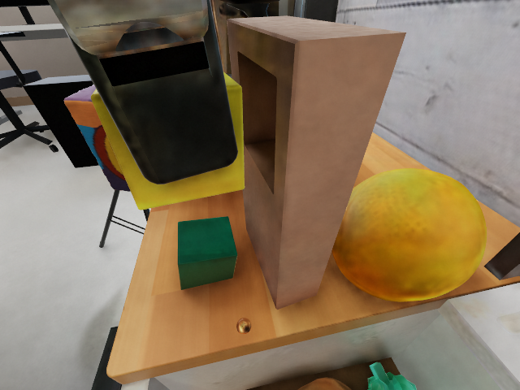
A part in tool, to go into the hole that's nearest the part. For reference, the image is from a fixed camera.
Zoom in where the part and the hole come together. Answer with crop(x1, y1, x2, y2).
crop(80, 0, 370, 290)
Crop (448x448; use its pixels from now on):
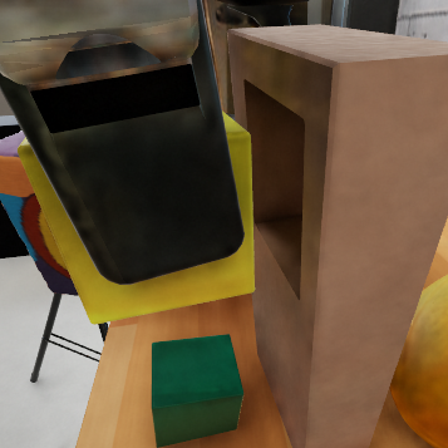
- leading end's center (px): (232, 193)
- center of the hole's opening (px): (271, 188)
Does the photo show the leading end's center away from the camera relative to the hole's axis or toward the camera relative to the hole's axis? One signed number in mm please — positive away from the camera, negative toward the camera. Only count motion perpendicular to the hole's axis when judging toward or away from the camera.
0.2
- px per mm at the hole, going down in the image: 5.1
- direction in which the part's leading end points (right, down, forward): [0.94, -0.20, 0.29]
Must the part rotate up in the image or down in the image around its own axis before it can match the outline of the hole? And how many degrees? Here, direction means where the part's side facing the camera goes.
down, 2°
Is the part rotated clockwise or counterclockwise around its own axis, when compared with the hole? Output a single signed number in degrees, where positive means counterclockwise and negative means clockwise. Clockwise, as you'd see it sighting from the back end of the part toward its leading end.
2
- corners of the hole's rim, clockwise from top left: (243, 78), (305, 120), (299, 302), (254, 223)
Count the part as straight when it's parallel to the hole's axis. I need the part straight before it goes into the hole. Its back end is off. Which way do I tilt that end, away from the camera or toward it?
Away from the camera.
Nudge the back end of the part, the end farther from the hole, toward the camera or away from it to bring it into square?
Away from it
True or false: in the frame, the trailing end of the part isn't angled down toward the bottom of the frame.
True
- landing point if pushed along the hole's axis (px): (271, 187)
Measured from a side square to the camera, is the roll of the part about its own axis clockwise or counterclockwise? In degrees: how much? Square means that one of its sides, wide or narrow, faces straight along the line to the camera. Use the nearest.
clockwise, 22°
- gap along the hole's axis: 8.1 mm
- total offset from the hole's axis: 0.3 mm
